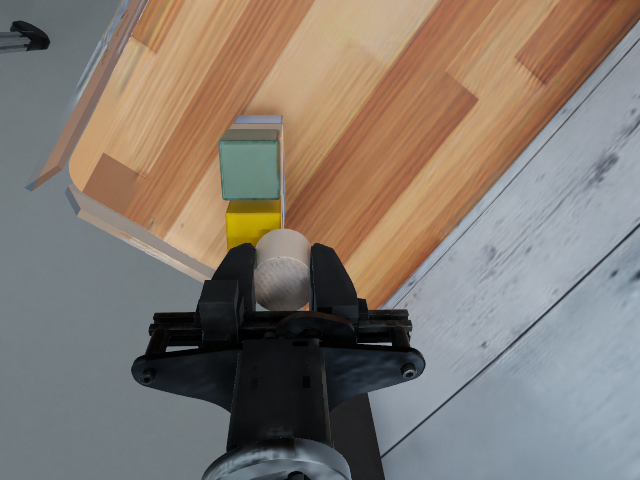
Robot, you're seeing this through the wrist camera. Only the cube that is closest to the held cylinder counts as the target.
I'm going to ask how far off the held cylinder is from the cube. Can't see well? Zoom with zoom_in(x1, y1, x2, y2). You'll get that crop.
zoom_in(160, 180, 370, 390)
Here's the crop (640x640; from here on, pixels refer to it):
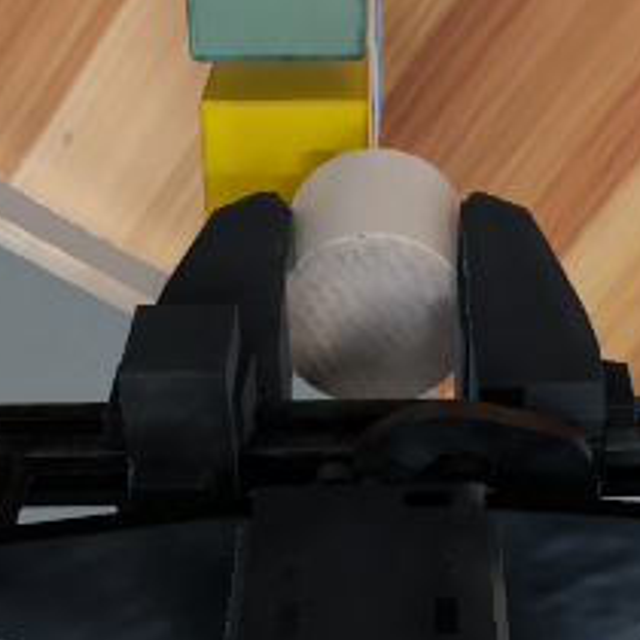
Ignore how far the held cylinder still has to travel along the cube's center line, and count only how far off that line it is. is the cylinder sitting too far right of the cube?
yes
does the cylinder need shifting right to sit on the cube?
no
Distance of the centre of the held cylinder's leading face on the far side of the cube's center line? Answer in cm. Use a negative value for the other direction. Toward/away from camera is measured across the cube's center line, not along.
0.08
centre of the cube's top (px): (285, 178)
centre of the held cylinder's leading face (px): (377, 227)
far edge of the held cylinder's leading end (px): (367, 304)
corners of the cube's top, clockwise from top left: (196, 100), (368, 102), (369, 252), (205, 251)
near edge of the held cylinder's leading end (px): (387, 147)
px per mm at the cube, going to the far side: 5.4
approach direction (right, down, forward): [-0.05, -0.42, 0.90]
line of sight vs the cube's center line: 25°
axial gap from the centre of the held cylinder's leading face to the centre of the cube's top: 1.30 cm
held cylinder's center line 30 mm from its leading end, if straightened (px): (373, 323)
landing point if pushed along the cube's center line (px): (378, 193)
